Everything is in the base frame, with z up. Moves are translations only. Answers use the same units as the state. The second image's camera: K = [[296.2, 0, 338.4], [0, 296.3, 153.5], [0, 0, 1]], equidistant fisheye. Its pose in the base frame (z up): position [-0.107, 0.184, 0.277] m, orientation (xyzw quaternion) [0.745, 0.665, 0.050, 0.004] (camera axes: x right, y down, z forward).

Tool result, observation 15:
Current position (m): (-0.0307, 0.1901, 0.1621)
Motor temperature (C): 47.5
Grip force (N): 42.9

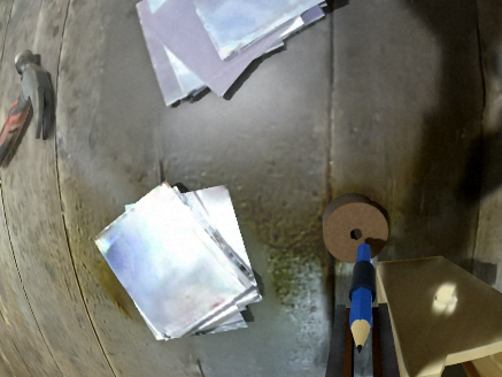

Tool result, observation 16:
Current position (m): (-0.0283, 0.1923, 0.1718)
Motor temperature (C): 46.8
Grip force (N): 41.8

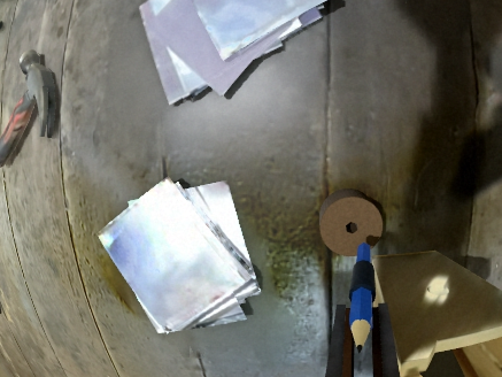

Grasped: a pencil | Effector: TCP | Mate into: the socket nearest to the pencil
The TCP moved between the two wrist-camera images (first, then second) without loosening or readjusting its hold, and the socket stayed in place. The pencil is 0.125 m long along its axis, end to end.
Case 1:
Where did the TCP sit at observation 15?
(-0.0307, 0.1901, 0.1621)
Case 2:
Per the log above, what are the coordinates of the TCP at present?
(-0.0283, 0.1923, 0.1718)
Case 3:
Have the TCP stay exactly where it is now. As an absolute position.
(-0.0283, 0.1923, 0.1718)
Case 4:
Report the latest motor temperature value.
46.8 C
